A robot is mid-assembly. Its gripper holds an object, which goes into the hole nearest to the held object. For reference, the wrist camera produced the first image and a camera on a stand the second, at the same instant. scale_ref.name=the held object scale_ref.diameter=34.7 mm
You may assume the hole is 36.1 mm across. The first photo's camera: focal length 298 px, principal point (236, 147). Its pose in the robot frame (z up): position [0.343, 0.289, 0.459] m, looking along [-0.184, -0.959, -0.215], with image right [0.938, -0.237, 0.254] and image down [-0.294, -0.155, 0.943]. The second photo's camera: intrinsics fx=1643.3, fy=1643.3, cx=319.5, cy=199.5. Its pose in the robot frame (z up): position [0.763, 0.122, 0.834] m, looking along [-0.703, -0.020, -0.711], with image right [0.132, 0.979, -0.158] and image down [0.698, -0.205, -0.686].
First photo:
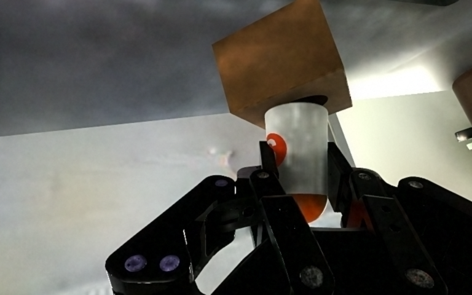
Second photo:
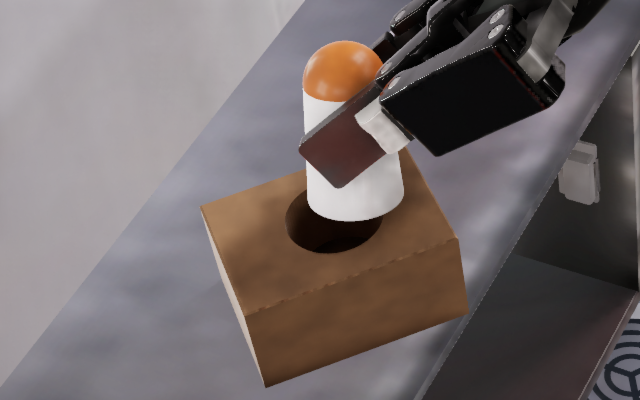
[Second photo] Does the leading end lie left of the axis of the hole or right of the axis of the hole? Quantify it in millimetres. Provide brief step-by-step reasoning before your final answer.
Leading end at (355, 196), hole at (334, 215)
Gap along the axis ≈ 4.9 mm
Pushed straight in, it lands at (357, 206)
Its miss has a component of 25.2 px right
Scale that way ≈ 2.77 px/mm
Offset = 25.2 / 2.77 = 9.1 mm
Answer: right, 9.1 mm

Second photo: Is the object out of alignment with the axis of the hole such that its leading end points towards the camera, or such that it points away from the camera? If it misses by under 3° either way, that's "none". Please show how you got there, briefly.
Leading end at (355, 196)
50 mm back along its center line: (343, 71)
If it were straight, that would be at (334, 94)
The difference has a component of 24.6 px away from the camera
At about 1.95 px/mm, that's 24.6 / 1.95 = 12.6 mm
Its rear end leans asin(12.6 / 50) = 15° that way, so its leading end points towards the camera
Answer: towards

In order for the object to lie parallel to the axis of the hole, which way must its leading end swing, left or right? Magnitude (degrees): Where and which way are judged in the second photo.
right, 5°

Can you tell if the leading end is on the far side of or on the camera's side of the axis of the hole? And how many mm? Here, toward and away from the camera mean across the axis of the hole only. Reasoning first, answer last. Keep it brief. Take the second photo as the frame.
The second photo: leading end at (355, 196), hole at (334, 215)
The first photo: leading end at (295, 113), hole at (297, 109)
Let g be the gap along the axis, d the offset away from the second photo's camera, and s the offset to the right in the second photo
s ≈ 9.1 mm
In the second photo it looks 5.0 mm out along the axis: 0.7 g + 0.72 d - 0.01 s = 5.0
In the first photo it looks 2.2 mm out along the axis: 0.96 g - 0.01 d - 0.28 s = 2.2
Solving: g = 5.0 mm, d = 2.2 mm
Answer: far side, 2.2 mm
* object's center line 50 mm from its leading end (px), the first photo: (299, 204)
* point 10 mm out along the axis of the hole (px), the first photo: (302, 124)
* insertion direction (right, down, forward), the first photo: [-0.25, -0.94, 0.22]
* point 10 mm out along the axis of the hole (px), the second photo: (329, 196)
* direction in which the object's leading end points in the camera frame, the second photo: [0.09, 0.86, 0.51]
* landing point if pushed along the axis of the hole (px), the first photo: (293, 105)

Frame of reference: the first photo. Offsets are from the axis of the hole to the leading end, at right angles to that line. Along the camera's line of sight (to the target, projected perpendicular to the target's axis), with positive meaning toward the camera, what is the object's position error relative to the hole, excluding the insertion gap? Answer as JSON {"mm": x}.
{"mm": 9.2}
